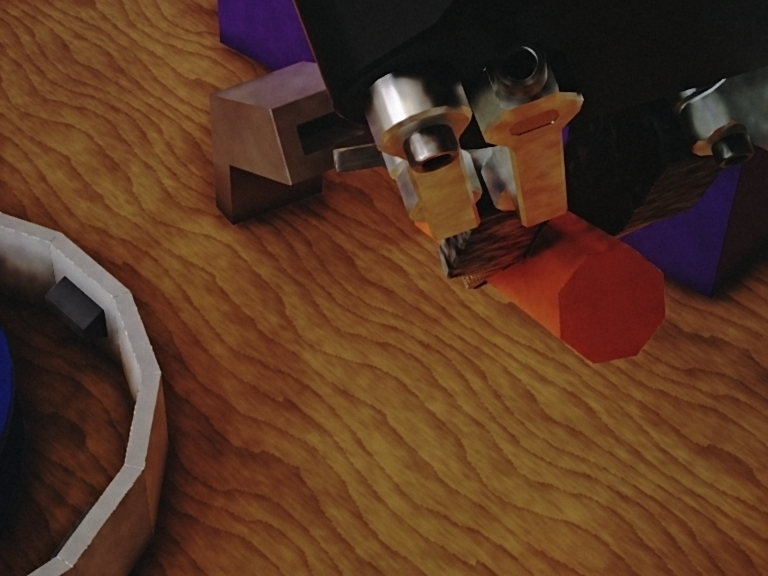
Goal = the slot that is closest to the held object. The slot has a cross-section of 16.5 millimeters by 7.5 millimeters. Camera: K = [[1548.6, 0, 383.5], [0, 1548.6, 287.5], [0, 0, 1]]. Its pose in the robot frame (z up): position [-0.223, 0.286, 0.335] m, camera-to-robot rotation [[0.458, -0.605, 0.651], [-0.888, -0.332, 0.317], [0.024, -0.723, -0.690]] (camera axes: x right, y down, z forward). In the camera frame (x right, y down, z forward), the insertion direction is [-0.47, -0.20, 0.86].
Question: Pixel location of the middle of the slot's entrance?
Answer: [331, 129]
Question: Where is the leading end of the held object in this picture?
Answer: [363, 155]
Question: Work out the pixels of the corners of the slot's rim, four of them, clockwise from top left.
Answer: [296, 125], [357, 103], [364, 132], [304, 155]
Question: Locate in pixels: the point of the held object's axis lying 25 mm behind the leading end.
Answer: [394, 177]
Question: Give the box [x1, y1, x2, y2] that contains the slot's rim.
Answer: [296, 103, 364, 155]
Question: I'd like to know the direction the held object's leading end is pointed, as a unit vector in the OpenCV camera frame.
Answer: [-0.27, -0.26, 0.93]
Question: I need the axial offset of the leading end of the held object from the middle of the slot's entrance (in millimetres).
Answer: 25.4
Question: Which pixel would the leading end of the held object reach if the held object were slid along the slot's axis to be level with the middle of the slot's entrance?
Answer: [314, 142]
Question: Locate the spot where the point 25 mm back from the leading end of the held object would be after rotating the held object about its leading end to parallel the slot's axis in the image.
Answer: [418, 170]
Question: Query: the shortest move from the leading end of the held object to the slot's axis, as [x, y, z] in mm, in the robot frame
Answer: [4.5, -1.9, 1.5]
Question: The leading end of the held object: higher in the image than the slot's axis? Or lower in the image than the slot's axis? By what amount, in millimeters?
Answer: 3.9 mm lower
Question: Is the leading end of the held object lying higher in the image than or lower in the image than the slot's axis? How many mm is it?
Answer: 3.9 mm lower
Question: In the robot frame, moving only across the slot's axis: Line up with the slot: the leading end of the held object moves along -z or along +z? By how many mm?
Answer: 1.5 mm +z
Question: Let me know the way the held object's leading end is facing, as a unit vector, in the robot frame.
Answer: [0.64, 0.62, -0.46]
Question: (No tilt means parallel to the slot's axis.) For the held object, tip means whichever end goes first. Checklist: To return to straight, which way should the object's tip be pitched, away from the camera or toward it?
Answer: The tip should be pitched 11° toward the camera.
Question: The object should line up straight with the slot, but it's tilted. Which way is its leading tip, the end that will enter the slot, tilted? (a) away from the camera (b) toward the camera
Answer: a
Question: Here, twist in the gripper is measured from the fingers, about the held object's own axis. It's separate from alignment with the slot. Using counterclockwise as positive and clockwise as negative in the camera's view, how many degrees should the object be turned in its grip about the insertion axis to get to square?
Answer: +6°
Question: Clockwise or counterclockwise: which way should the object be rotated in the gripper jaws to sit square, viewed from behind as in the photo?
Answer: Counterclockwise
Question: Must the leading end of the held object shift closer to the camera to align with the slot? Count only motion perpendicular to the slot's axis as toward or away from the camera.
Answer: no
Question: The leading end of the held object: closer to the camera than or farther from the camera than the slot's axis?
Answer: closer
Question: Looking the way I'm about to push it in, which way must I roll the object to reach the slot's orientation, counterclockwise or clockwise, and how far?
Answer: Counterclockwise, 9°.
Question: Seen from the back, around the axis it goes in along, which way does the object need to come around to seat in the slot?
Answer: Counterclockwise
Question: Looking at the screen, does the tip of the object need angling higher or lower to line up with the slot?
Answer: Lower
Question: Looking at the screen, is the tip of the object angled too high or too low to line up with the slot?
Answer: Too high
